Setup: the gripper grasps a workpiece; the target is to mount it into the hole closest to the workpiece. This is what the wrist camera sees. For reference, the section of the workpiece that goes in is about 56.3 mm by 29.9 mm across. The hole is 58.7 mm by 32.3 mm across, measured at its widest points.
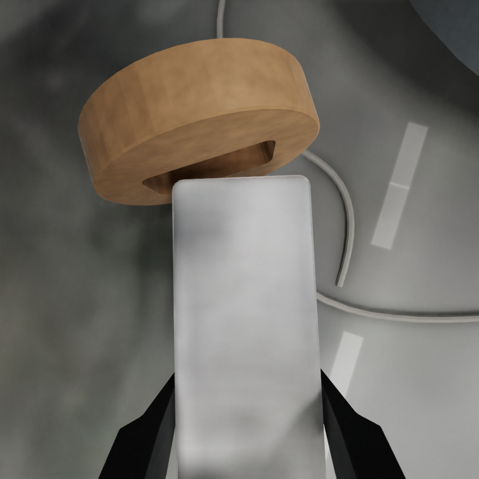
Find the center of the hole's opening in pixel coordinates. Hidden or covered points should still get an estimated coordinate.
(212, 170)

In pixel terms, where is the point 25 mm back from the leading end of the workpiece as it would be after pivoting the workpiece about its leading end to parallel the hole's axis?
(257, 238)

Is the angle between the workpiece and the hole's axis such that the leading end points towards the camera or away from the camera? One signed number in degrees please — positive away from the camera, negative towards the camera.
3

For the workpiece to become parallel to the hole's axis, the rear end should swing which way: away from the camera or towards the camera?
away

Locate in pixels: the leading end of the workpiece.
(241, 184)

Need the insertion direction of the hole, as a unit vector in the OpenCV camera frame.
[-0.29, -0.96, 0.04]

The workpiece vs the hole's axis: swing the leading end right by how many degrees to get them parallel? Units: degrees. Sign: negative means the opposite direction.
-15

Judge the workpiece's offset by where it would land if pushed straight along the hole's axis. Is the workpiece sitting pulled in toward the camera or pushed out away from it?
Pulled in toward the camera, 3.4 mm.

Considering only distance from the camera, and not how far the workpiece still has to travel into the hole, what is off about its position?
It is too close to the camera

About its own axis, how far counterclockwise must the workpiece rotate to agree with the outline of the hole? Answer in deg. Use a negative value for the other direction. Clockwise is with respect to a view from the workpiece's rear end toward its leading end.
1

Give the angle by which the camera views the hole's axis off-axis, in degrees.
73

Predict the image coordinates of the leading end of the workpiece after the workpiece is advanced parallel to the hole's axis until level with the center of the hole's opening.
(234, 161)
